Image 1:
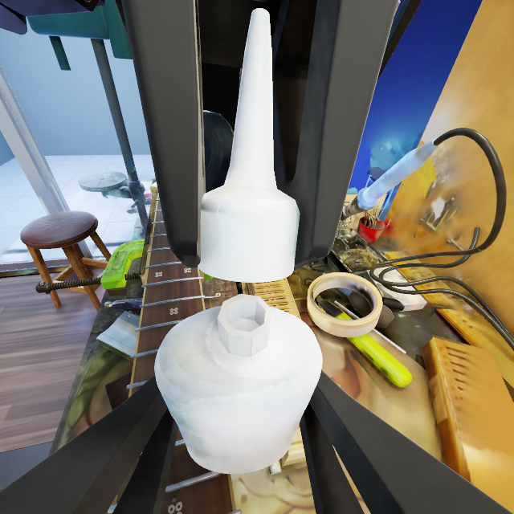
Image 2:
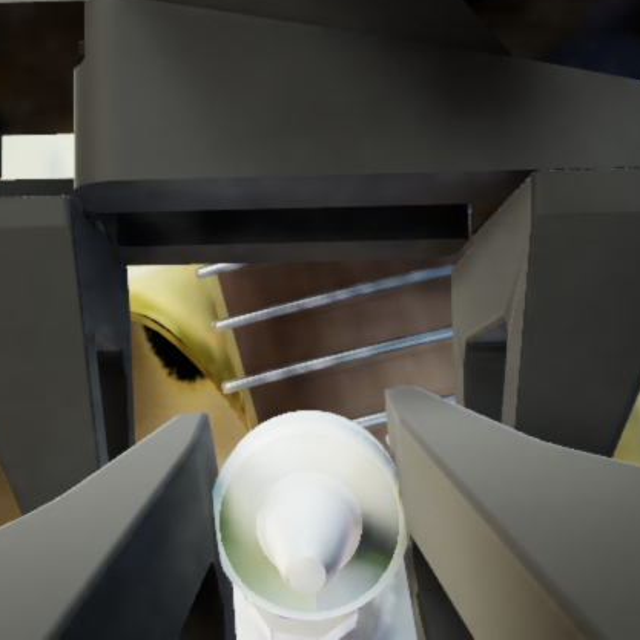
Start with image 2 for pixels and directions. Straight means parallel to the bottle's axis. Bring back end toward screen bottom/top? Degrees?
Toward screen top, 23°
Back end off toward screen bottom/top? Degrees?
Toward screen bottom, 23°
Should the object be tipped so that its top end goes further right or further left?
right
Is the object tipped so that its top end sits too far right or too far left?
left
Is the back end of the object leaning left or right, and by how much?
Left, 2°
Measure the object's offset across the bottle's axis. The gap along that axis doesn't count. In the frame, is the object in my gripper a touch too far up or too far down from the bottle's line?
up
